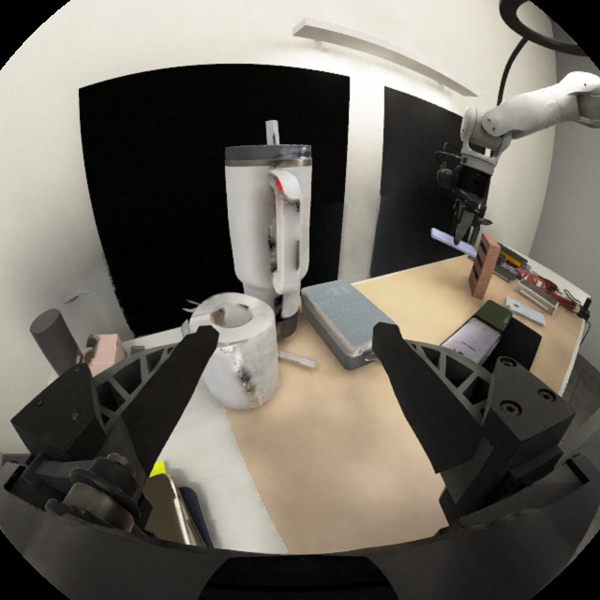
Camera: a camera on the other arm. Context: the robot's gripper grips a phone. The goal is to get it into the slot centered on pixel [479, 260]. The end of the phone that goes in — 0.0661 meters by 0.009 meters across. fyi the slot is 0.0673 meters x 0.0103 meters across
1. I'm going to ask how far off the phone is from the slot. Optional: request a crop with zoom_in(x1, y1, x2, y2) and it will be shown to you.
zoom_in(420, 200, 520, 300)
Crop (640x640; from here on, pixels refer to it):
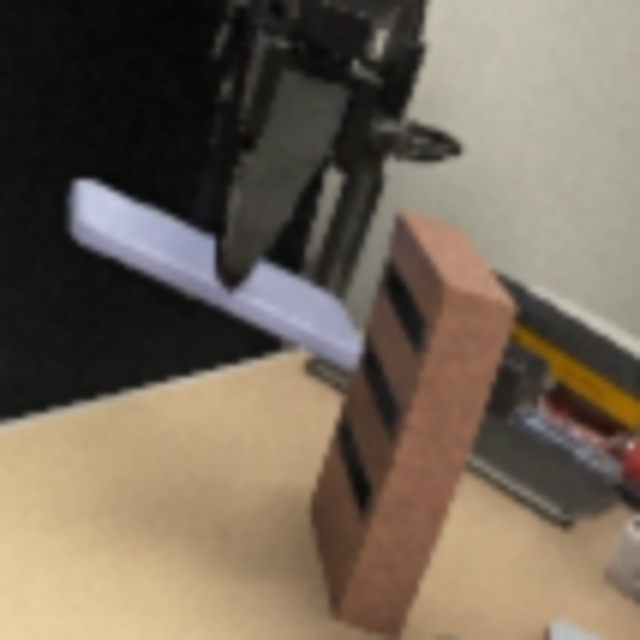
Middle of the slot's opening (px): x=378, y=385
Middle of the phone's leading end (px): x=349, y=336
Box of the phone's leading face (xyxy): [334, 305, 365, 369]
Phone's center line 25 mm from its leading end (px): x=291, y=307
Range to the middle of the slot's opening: 64.2 cm
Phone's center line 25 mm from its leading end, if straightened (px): x=287, y=317
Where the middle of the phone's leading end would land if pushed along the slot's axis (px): x=386, y=347
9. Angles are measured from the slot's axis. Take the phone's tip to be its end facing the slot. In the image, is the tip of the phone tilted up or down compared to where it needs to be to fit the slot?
down
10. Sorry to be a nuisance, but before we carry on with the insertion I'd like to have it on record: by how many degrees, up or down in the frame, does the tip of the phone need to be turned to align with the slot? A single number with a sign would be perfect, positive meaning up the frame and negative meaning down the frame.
+9°
